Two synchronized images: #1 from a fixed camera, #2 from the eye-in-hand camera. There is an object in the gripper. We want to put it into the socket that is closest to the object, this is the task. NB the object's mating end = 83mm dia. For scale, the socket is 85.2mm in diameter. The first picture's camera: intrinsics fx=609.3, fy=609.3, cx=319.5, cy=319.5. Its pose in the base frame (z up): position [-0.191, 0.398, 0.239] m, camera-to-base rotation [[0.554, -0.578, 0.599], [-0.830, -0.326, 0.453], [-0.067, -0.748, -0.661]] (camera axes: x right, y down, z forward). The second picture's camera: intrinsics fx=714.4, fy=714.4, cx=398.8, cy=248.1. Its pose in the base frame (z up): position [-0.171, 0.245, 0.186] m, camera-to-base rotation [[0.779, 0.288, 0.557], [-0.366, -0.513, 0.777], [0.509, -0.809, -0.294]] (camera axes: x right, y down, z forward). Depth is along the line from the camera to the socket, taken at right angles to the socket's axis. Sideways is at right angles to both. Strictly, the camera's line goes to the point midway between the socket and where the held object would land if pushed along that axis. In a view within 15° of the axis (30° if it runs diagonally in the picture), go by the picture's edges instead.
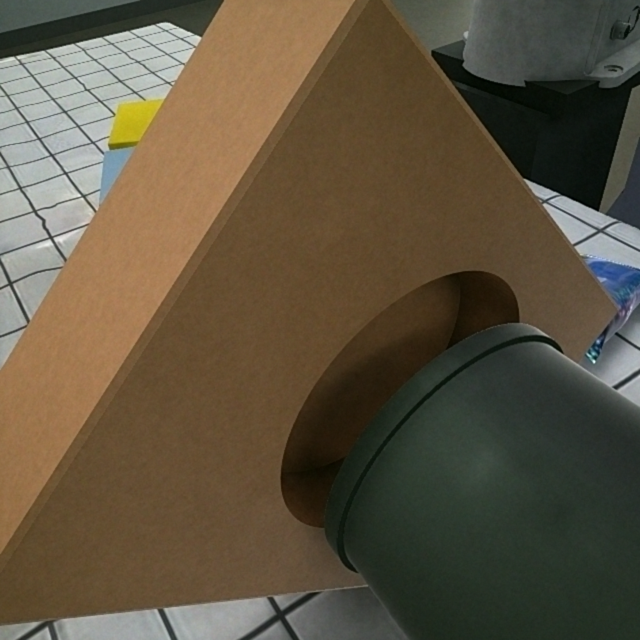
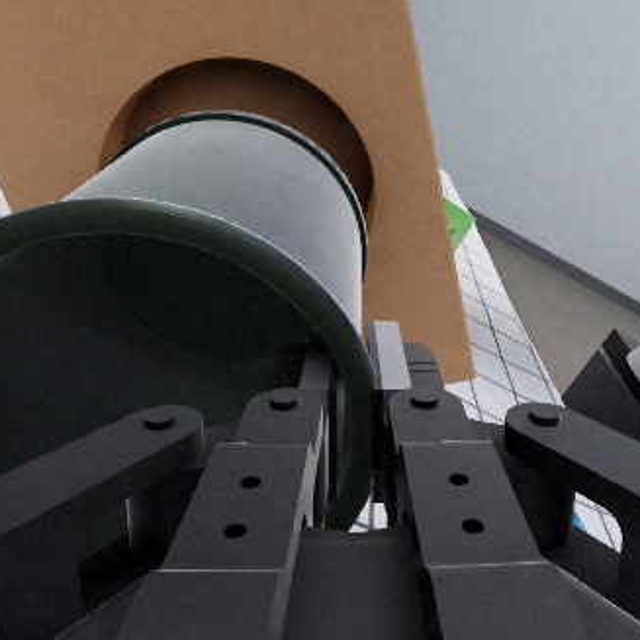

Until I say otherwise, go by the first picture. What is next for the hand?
Shift the object 0.18 cm up in the image and 1.21 cm closer to the camera. Then slide it straight in.
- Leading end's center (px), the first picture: [445, 448]
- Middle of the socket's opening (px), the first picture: [411, 409]
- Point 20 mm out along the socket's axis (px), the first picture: [464, 456]
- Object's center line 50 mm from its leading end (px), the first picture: [598, 593]
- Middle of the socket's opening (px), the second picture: [238, 197]
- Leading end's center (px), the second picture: [231, 245]
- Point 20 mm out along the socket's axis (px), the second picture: [229, 219]
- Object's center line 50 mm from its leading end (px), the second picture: [195, 321]
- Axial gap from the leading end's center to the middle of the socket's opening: 0.97 cm
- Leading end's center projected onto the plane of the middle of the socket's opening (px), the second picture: [235, 233]
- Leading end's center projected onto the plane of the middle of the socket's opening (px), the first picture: [421, 427]
